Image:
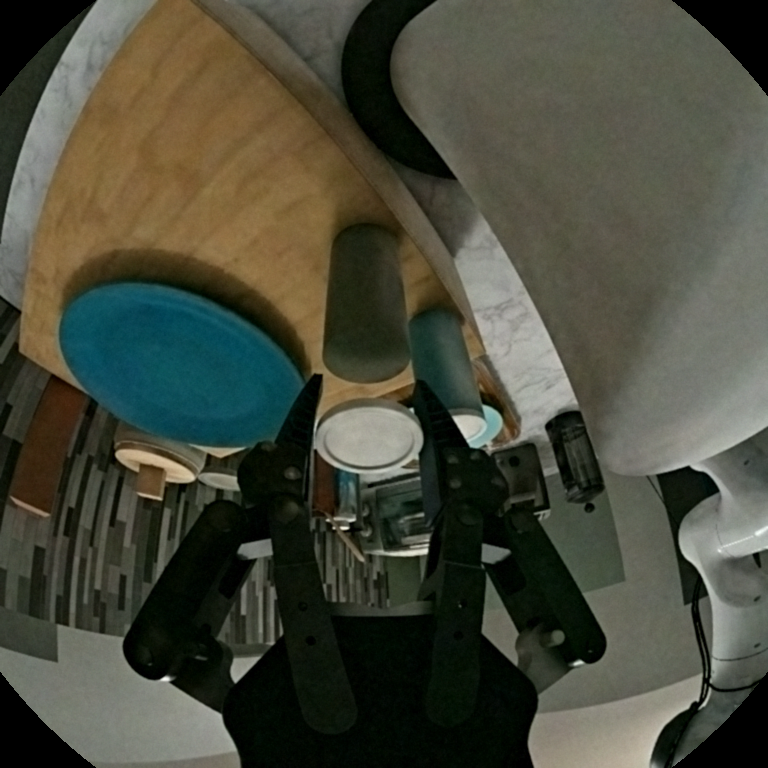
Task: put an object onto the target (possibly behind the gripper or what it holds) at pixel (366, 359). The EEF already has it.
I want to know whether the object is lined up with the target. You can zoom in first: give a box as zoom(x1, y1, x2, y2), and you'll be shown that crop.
zoom(270, 300, 470, 500)
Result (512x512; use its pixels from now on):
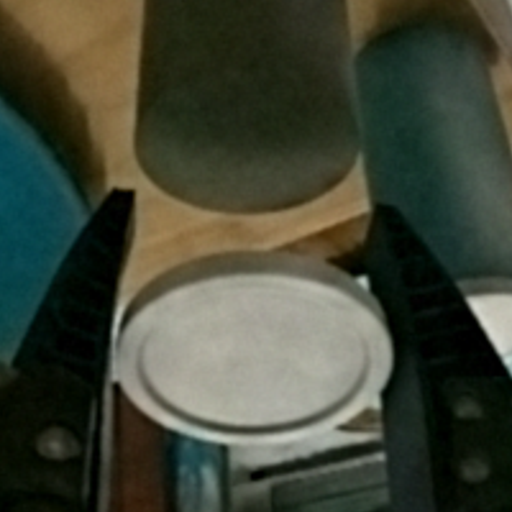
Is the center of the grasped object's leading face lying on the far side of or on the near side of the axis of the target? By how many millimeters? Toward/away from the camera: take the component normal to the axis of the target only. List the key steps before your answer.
Leading end at (252, 344), target at (247, 151)
Gap along the axis ≈ 32.5 mm
Pushed straight on, it lands at (248, 176)
Its miss has a component of 24.9 px to the far side
Scale that way ≈ 3.57 px/mm
Offset = 24.9 / 3.57 = 7.0 mm
Answer: Far side, 7.0 mm
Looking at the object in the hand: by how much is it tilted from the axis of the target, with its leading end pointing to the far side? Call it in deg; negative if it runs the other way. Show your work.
If it were straight, the object would be seen about 64° from end-on
It's seen about 50° from end-on
Its rear end leans 64 - 50 = 14° to the near side, so its leading end points to the far side
Answer: 14
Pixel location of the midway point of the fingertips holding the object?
(252, 215)
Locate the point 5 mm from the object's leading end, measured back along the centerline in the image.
(252, 370)
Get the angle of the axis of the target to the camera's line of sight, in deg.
51°
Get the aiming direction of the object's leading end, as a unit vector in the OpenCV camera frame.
[-0.04, -0.66, 0.75]
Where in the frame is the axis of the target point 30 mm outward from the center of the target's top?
(250, 309)
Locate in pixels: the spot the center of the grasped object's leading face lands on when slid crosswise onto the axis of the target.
(251, 324)
